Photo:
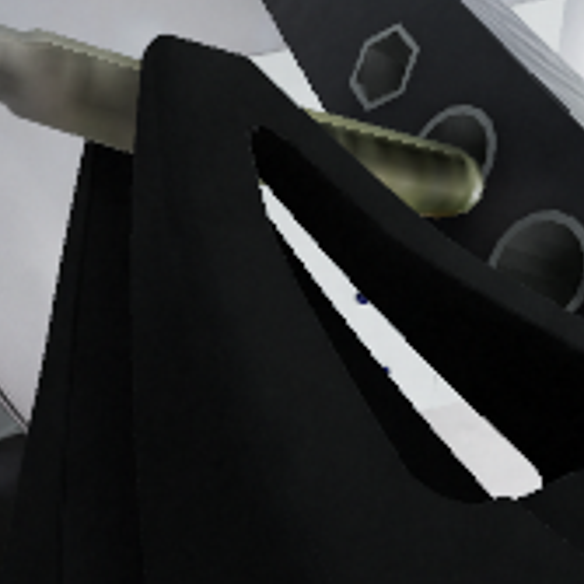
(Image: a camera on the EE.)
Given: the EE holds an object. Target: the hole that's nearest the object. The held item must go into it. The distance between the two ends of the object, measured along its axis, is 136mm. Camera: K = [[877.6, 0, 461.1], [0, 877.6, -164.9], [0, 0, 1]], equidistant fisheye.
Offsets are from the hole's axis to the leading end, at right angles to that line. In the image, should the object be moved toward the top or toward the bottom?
Top
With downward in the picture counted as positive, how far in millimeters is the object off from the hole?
+3.2 mm
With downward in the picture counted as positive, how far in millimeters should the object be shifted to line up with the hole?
-3.2 mm
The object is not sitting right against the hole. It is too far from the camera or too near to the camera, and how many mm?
Too near to the camera, by 6.7 mm.
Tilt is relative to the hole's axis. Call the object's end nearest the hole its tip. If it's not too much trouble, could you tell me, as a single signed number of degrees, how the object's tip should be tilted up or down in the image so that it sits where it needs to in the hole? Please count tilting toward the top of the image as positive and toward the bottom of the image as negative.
-7°
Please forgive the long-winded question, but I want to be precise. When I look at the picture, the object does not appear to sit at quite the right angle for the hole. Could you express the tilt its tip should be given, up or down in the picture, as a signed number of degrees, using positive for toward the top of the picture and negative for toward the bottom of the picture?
-7°
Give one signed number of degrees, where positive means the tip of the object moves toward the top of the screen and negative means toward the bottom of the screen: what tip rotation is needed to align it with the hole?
-7
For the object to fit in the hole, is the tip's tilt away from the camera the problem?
Yes
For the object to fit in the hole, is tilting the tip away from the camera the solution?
No
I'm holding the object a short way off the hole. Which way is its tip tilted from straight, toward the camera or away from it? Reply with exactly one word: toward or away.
away
